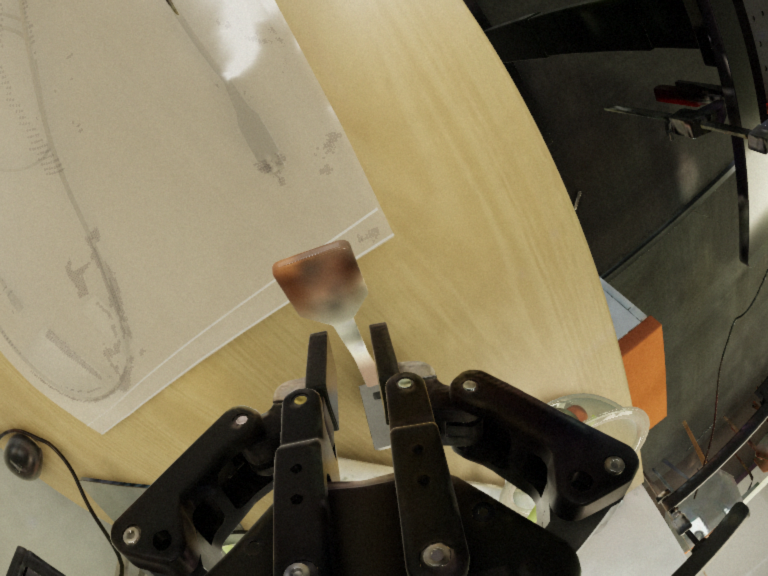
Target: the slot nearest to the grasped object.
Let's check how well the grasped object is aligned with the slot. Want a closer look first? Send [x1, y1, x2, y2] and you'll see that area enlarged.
[330, 350, 430, 450]
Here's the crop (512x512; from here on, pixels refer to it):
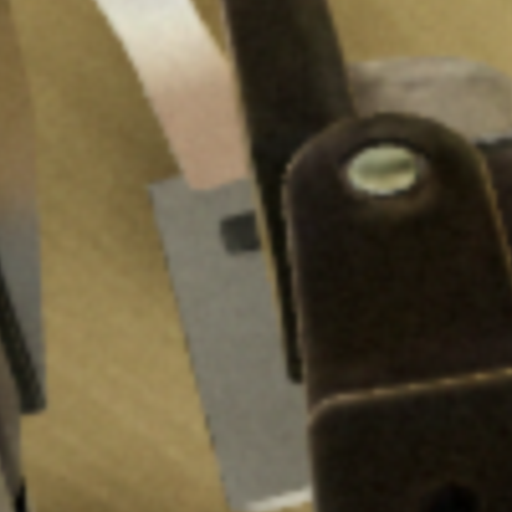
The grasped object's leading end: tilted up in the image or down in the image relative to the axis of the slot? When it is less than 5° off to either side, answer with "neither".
neither
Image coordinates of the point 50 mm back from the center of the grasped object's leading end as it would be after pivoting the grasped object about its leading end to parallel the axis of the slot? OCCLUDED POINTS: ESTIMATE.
(169, 65)
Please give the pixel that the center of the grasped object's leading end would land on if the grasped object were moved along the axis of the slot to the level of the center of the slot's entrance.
(280, 235)
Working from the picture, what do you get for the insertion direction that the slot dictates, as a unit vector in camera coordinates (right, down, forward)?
[0.11, 0.43, 0.90]
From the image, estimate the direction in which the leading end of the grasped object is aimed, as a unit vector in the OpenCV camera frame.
[0.10, 0.45, 0.89]
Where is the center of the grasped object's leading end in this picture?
(236, 168)
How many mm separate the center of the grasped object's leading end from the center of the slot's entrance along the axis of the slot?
Unclear when looking along the axis: probably 38 to 67 mm. A look from the side would help.
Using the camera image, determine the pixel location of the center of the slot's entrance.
(270, 225)
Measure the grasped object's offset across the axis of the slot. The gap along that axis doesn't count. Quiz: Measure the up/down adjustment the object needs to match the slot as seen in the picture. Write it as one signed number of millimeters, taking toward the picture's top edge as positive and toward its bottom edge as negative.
+1 mm
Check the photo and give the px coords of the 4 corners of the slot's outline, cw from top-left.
(217, 220), (313, 193), (323, 231), (227, 257)
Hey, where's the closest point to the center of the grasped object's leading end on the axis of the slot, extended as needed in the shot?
(224, 157)
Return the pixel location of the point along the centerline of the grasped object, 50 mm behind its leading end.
(173, 54)
